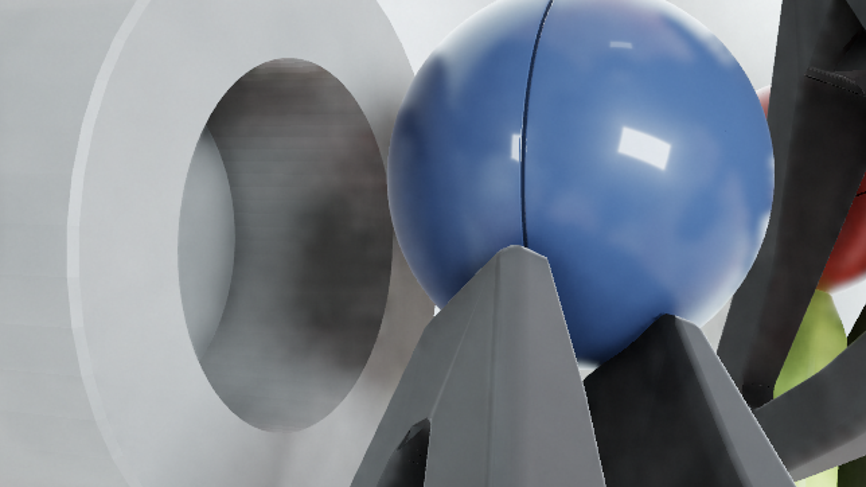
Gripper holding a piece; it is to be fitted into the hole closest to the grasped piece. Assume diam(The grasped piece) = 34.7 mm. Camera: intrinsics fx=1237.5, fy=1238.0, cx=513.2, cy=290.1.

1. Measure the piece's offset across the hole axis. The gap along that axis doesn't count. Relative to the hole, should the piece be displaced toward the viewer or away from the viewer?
Toward the viewer

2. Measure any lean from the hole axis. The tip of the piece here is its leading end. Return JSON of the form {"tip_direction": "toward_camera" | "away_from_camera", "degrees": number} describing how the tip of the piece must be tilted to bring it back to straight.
{"tip_direction": "away_from_camera", "degrees": 7}

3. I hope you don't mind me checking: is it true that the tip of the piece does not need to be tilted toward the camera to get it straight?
Yes

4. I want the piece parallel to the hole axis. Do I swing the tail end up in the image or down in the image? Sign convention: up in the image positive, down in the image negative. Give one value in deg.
-1

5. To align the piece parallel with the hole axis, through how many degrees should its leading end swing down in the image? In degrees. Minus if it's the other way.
-1

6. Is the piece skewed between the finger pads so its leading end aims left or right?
left

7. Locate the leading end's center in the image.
(402, 178)

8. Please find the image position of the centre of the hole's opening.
(299, 246)

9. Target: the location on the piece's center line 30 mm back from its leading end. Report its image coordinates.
(718, 178)

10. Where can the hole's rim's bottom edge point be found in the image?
(297, 431)

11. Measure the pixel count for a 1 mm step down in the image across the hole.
10.5

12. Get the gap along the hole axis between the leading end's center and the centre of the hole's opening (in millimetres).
8.7 mm

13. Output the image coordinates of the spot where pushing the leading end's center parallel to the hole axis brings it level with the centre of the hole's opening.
(324, 177)
